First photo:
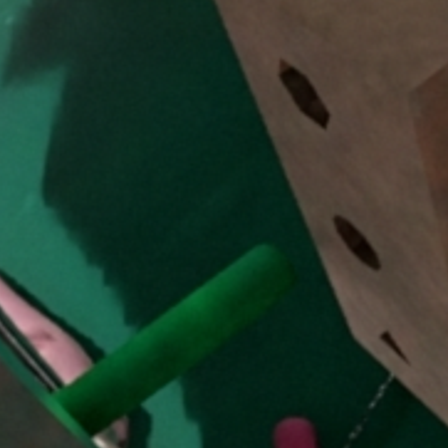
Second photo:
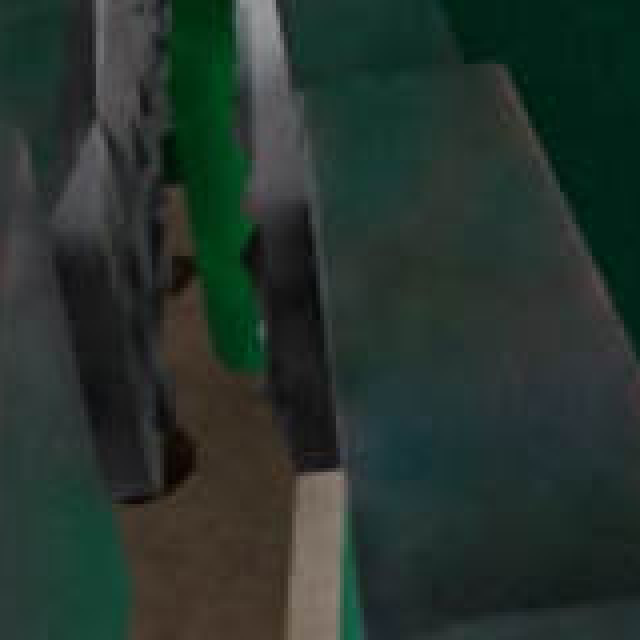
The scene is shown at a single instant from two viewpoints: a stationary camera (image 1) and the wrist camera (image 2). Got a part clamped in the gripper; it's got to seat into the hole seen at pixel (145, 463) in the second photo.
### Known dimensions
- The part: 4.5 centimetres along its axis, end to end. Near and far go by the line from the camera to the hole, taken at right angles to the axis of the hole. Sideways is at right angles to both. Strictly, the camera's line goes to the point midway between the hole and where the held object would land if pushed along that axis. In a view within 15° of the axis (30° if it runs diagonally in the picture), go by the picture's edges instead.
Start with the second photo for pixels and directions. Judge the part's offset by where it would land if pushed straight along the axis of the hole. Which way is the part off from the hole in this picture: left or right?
right
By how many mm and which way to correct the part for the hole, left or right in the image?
9.0 mm left
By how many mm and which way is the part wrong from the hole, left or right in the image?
9.0 mm right
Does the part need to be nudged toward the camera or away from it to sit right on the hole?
Toward it
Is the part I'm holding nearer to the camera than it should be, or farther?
It's farther than it should be.
